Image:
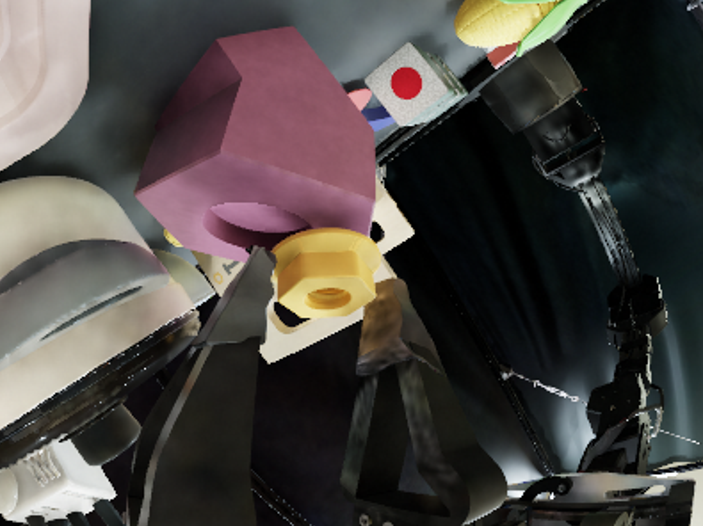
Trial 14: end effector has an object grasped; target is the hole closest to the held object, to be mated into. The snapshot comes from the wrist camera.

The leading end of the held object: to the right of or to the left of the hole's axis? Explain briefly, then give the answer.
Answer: Leading end at (324, 262), hole at (257, 230)
Gap along the axis ≈ 8.7 mm
Pushed straight in, it lands at (325, 236)
Its miss has a component of 68.9 px to the right
Scale that way ≈ 3.17 px/mm
Offset = 68.9 / 3.17 = 21.7 mm
Answer: Right
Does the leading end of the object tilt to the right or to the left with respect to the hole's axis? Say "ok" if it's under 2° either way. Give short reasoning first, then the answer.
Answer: Leading end at (324, 262)
10 mm back along its center line: (326, 290)
If it were straight, that would be at (322, 294)
The difference has a component of 3.1 px to the right
At about 3.41 px/mm, that's 3.1 / 3.41 = 0.9 mm
Its tail end leans asin(0.9 / 10) = 5° that way, so its leading end points to the left
Answer: Left
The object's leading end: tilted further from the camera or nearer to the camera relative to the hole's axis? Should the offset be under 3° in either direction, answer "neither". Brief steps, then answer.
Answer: Leading end at (324, 262)
10 mm back along its center line: (326, 290)
If it were straight, that would be at (322, 294)
The difference has a component of 2.4 px nearer to the camera
At about 0.93 px/mm, that's 2.4 / 0.93 = 2.6 mm
Its tail end leans asin(2.6 / 10) = 15° that way, so its leading end points further from the camera
Answer: Further
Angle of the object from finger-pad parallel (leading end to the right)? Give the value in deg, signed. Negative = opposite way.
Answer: 0
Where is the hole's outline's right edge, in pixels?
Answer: (314, 236)
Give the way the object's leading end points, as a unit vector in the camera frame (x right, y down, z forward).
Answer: [-0.08, -0.74, 0.67]
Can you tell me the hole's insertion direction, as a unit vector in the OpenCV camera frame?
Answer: [0.05, -0.88, 0.47]
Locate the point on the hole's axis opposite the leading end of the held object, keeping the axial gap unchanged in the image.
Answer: (253, 256)
